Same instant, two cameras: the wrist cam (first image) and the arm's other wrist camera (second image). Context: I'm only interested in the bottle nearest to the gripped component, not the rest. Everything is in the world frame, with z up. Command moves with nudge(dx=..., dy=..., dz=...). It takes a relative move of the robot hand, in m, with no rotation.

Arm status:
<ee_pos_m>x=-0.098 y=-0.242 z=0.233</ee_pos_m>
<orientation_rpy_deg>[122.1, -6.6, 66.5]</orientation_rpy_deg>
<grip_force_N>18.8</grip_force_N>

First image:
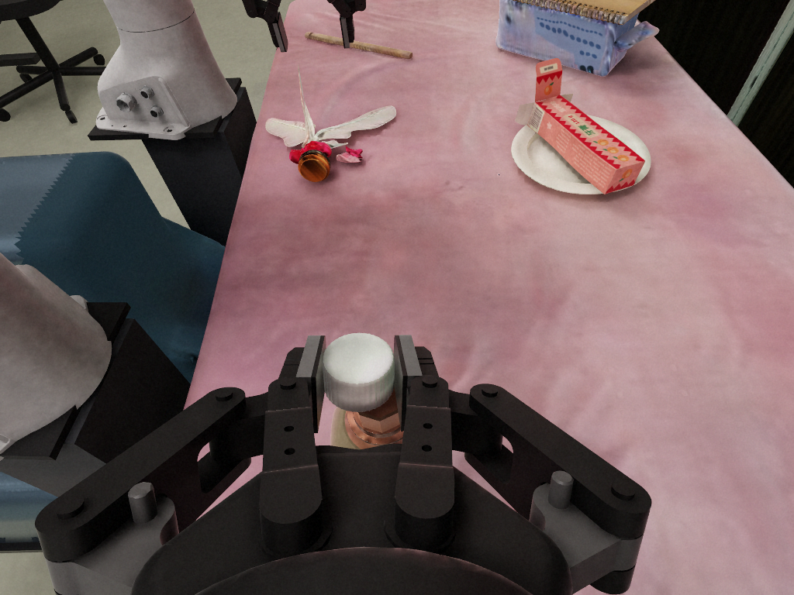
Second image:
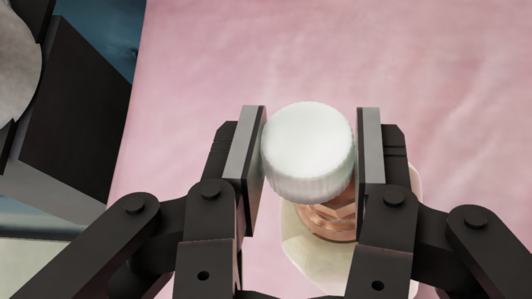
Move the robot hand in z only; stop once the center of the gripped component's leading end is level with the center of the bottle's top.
nudge(dx=0.000, dy=0.000, dz=-0.011)

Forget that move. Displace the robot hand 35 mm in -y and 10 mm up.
nudge(dx=0.000, dy=-0.035, dz=0.010)
